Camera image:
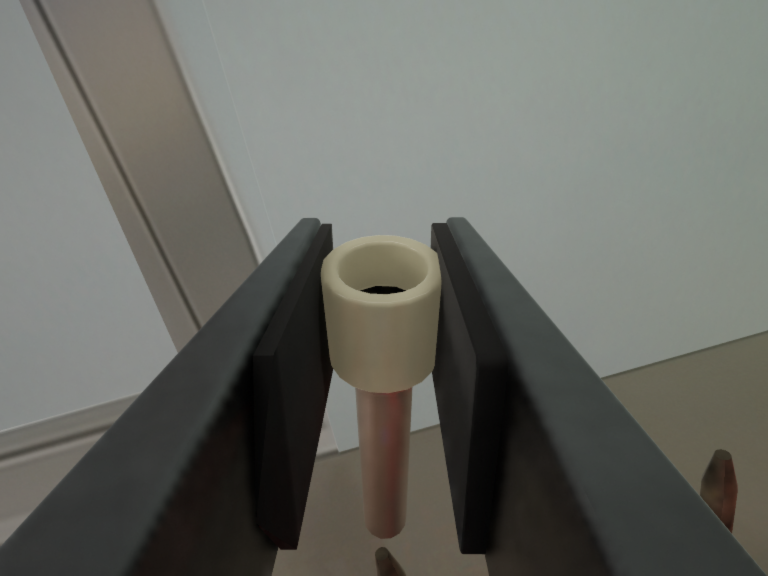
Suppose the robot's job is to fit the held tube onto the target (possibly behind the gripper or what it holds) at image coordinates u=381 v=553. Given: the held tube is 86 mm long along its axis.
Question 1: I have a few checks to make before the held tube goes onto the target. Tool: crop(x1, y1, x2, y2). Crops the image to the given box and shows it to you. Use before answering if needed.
crop(290, 396, 470, 576)
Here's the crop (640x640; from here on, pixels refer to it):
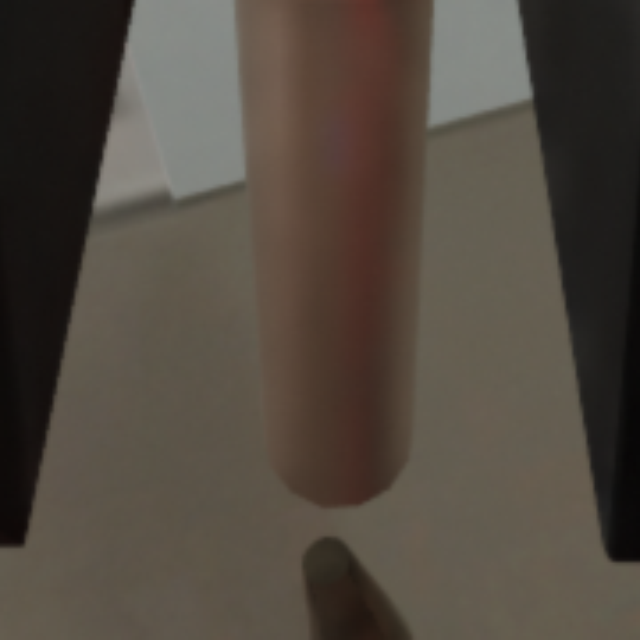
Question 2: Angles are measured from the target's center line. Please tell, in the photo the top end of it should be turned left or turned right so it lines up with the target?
left
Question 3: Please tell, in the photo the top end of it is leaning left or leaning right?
right
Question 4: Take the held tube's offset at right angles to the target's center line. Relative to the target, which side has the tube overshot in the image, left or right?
Right
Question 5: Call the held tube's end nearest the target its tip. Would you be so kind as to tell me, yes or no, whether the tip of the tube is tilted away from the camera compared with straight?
Yes
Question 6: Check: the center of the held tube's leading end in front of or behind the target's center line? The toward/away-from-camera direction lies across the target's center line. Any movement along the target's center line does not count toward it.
behind
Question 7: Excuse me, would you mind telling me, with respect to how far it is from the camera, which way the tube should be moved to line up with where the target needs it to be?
Nearer the camera
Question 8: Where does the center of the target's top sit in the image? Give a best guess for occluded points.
[326, 560]
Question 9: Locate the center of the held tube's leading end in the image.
[338, 429]
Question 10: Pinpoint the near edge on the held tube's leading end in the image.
[363, 504]
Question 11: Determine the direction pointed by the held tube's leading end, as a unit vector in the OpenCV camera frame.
[0.01, 0.80, 0.60]
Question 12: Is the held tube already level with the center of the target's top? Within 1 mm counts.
no
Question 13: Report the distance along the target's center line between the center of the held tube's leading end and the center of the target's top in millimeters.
8 mm
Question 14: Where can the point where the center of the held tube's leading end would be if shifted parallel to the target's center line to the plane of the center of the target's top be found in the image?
[360, 492]
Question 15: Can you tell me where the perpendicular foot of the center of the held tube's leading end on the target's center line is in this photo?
[302, 497]
